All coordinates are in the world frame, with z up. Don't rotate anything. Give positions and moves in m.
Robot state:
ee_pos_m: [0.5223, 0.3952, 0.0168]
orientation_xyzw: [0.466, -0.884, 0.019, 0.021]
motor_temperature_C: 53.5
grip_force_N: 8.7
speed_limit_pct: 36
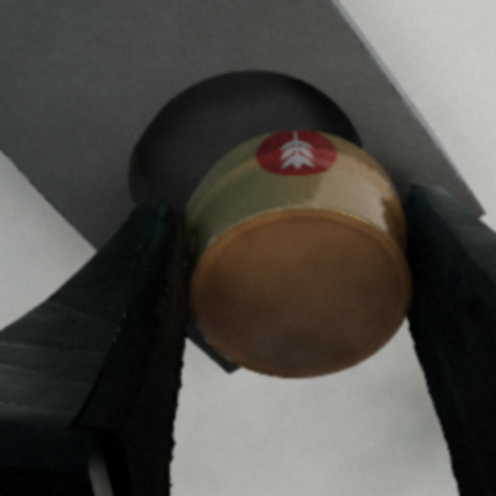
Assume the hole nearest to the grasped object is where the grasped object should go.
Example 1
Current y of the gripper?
0.3952
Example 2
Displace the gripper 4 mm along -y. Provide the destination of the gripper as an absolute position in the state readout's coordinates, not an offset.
[0.5223, 0.3912, 0.0168]
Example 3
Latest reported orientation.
[0.466, -0.884, 0.019, 0.021]
